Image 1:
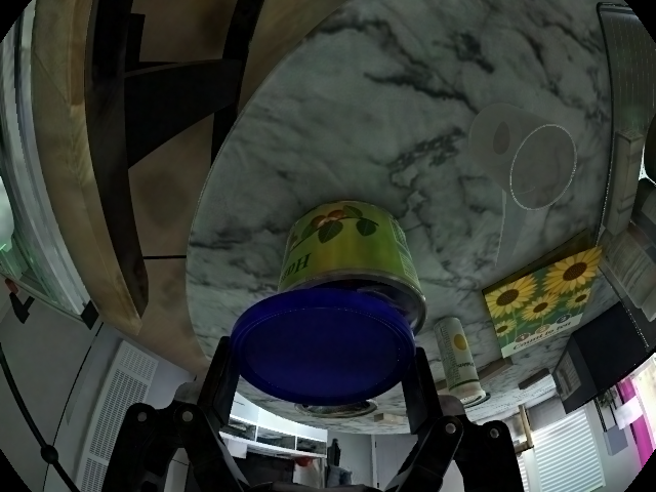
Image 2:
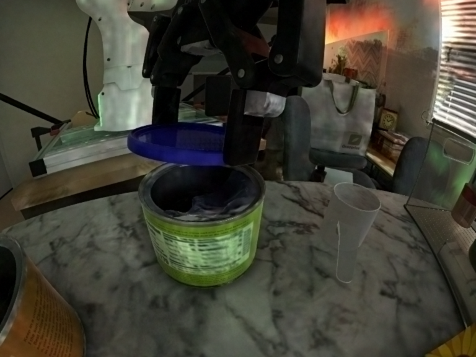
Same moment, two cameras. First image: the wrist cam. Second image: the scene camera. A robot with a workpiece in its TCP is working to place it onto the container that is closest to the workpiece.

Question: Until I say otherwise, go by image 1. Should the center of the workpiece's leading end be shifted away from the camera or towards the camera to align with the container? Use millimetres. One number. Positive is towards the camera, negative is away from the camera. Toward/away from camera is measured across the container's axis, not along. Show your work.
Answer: Image 1: leading end at (321, 356), container at (350, 327)
Image 2: leading end at (192, 143), container at (201, 180)
Let g be the gap along the axis, d the offset away from image 1's camera, and s the offset to the right in image 1
s ≈ -14.5 mm
In image 1 it looks 13.4 mm out along the axis: 0.84 g + 0.54 d + 0.03 s = 13.4
In image 2 it looks 24.9 mm out along the axis: 0.87 g - 0.33 d - 0.37 s = 24.9
Solving: g = 20.2 mm, d = -5.9 mm
Answer: -5.9
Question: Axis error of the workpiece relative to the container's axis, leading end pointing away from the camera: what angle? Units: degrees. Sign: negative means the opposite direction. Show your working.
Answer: If it were straight, the workpiece would be seen about 63° from end-on
It's seen about 55° from end-on
Its back end leans 63 - 55 = 8° towards the camera, so its leading end points away from the camera
Answer: 8
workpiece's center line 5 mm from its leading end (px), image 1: (321, 364)
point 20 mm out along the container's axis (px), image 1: (352, 360)
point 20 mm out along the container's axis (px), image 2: (200, 152)
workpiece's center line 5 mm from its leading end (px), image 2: (193, 136)
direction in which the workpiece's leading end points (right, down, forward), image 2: [-0.14, 0.91, 0.39]
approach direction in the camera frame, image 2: [-0.05, 0.87, 0.48]
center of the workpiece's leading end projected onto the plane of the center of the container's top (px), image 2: (193, 170)
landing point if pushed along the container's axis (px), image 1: (322, 321)
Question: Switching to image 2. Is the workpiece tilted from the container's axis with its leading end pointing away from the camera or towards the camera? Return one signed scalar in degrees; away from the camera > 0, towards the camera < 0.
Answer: -5
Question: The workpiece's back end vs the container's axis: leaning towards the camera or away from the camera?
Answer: away
